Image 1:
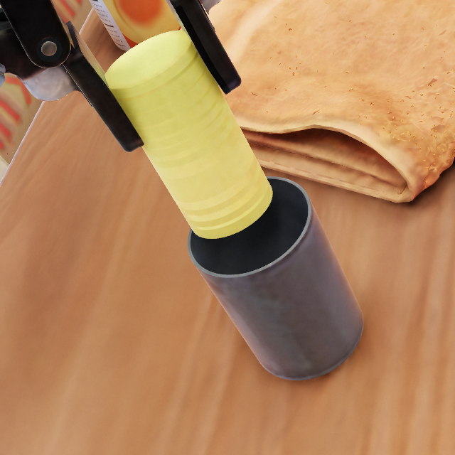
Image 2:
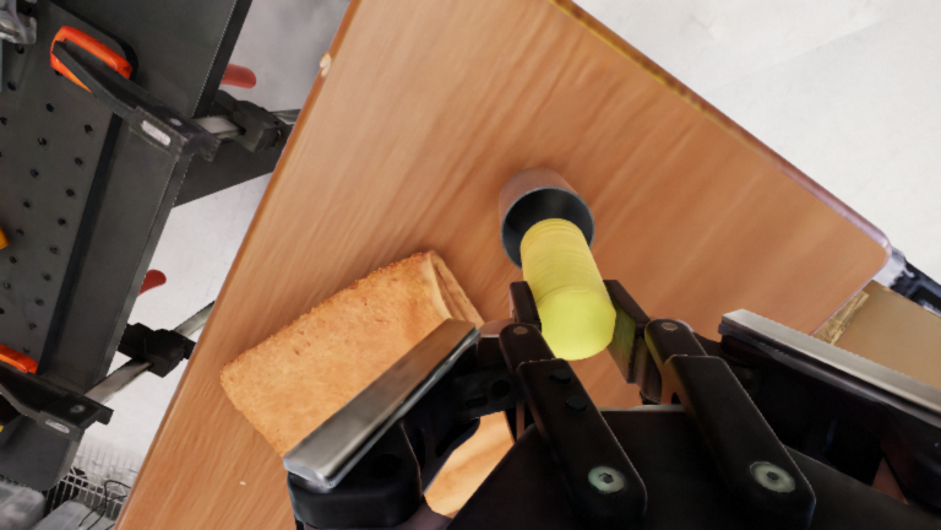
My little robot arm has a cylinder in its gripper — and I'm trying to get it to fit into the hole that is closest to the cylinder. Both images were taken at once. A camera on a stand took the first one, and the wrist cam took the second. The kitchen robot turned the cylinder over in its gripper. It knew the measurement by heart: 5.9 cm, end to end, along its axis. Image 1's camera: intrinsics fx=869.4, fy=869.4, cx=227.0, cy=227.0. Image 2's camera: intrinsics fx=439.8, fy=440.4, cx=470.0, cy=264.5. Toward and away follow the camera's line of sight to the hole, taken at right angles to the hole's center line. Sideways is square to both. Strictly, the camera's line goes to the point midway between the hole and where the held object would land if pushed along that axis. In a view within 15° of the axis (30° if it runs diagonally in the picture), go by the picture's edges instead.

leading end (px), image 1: (231, 208)
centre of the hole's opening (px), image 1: (248, 224)
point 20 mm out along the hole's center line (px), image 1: (224, 183)
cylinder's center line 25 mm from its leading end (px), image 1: (198, 149)
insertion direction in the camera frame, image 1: [0.38, 0.65, 0.66]
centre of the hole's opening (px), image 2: (547, 233)
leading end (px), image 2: (552, 247)
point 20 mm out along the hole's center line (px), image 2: (553, 246)
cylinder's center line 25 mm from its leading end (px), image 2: (560, 275)
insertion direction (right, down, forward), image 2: [0.04, -0.36, 0.93]
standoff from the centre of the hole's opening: 4.8 mm
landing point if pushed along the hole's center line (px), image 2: (551, 244)
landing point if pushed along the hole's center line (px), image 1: (237, 218)
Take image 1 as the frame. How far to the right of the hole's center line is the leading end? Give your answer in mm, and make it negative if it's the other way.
-2.0
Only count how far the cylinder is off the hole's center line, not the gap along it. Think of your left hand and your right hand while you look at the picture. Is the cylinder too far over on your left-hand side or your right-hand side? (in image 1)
It's too far over on the left-hand side.
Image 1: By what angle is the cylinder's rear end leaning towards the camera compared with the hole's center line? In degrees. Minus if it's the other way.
-8.6
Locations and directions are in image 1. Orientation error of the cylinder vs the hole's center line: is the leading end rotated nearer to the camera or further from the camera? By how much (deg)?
8.6 degrees nearer
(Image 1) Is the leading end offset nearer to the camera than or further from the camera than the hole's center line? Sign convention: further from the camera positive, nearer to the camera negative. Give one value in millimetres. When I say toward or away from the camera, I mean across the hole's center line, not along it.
5.6
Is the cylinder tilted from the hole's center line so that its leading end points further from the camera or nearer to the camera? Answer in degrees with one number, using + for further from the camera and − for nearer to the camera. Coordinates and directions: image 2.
-7.9
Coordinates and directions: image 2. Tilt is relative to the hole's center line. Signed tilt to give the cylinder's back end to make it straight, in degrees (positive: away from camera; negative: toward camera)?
-7.9°
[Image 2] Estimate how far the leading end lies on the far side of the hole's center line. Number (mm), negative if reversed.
5.9
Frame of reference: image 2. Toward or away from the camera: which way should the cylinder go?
Toward the camera
